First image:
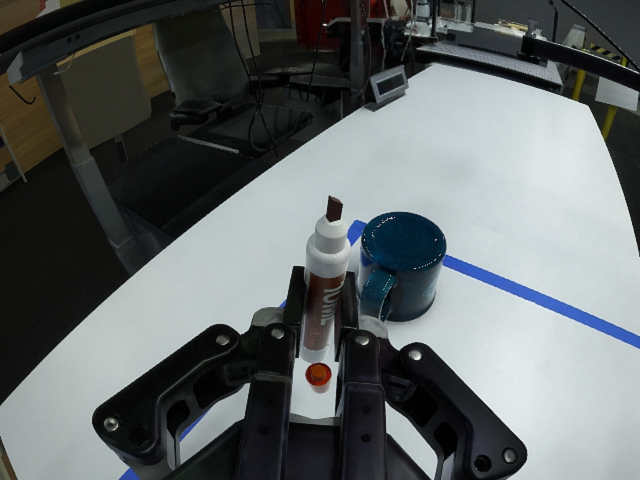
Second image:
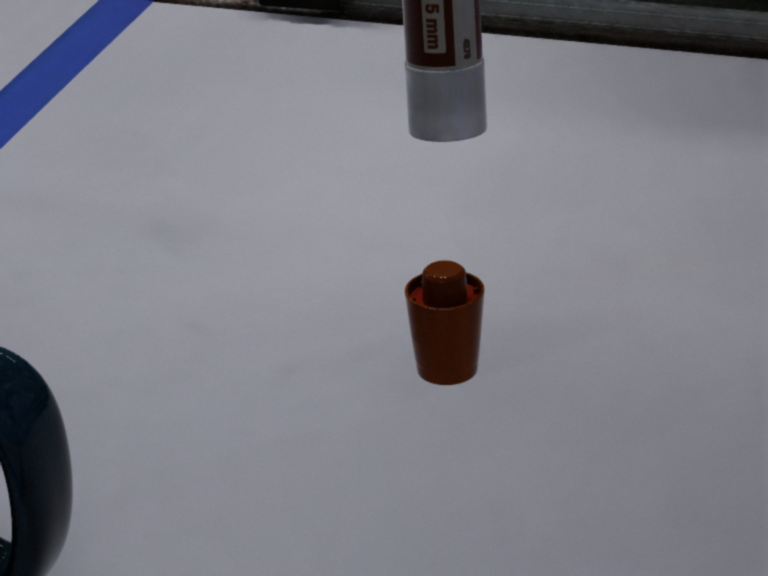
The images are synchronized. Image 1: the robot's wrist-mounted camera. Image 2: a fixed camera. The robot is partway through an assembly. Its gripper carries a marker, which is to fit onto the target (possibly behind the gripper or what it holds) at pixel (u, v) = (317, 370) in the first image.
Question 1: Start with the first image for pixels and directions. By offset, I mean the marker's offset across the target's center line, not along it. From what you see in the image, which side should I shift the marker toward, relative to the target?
The right
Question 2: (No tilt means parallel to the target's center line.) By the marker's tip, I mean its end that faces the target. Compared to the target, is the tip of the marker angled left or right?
Left.
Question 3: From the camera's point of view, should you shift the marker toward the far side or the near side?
The far side
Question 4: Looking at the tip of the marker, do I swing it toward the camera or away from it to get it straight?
Toward
